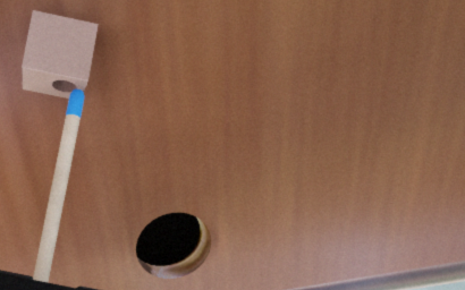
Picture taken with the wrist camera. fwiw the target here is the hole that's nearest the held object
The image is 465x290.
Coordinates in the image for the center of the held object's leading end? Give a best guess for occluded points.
x=78, y=91
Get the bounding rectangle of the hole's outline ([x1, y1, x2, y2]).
[52, 80, 76, 92]
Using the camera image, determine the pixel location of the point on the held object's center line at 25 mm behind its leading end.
x=69, y=136
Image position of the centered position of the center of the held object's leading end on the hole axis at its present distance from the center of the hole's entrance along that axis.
x=63, y=88
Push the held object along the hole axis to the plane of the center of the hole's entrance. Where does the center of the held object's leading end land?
x=78, y=89
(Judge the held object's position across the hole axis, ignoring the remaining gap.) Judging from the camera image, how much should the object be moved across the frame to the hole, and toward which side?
8 mm toward the left
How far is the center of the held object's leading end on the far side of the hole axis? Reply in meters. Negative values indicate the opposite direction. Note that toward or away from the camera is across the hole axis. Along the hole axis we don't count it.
0.000
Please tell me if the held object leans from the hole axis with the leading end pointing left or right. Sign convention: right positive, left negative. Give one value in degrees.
1.2
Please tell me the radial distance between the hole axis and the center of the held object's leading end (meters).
0.008 m
